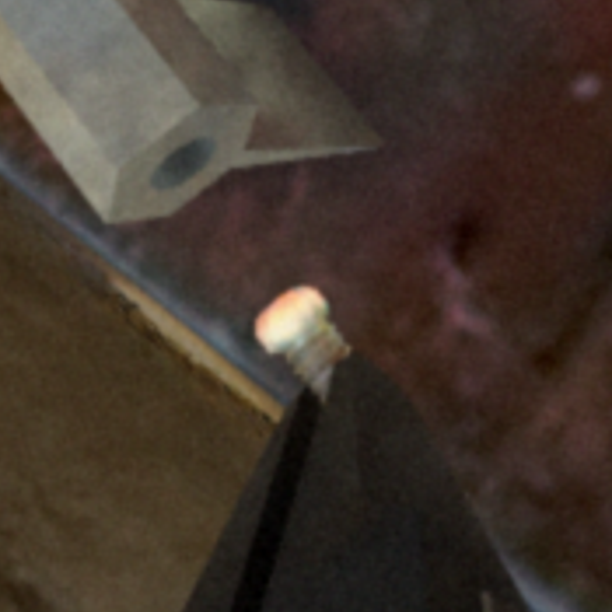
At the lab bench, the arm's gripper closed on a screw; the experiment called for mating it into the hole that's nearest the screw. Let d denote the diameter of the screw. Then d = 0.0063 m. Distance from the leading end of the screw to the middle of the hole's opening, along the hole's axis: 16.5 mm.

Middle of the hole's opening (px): (183, 164)
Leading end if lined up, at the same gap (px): (291, 303)
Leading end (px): (277, 302)
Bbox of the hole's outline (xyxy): [150, 136, 216, 191]
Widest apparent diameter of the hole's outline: 78 px
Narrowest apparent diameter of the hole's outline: 32 px
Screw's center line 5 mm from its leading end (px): (314, 348)

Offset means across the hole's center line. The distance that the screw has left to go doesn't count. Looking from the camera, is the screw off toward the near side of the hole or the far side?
Near side
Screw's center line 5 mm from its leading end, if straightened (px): (313, 347)
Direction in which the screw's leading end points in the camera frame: [-0.62, -0.77, 0.17]

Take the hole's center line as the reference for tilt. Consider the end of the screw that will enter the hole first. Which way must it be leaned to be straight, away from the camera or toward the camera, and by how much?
Away from the camera, 7°

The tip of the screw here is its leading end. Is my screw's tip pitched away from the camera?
No.
